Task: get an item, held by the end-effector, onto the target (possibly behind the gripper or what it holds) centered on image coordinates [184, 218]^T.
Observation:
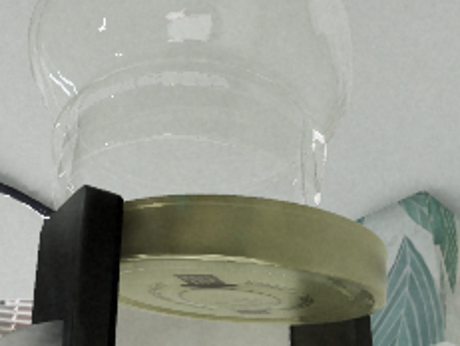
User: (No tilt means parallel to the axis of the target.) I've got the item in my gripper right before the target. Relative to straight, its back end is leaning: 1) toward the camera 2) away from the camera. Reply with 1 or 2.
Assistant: 2
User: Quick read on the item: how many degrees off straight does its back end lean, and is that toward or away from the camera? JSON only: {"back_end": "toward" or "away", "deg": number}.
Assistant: {"back_end": "away", "deg": 10}
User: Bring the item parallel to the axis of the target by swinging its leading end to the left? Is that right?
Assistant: Yes
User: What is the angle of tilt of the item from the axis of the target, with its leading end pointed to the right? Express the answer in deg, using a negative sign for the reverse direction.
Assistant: +2
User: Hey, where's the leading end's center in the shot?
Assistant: (231,252)
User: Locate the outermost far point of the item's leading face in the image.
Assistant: (225,284)
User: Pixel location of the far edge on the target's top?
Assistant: (186,271)
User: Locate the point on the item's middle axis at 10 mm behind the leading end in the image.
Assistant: (228,297)
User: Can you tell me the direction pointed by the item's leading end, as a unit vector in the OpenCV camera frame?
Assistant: [0.09, -0.97, 0.23]
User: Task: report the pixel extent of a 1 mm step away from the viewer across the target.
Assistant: 2.2
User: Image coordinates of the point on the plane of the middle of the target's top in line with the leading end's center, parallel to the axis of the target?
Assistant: (232,221)
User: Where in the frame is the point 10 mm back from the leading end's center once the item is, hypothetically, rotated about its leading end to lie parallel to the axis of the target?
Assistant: (230,295)
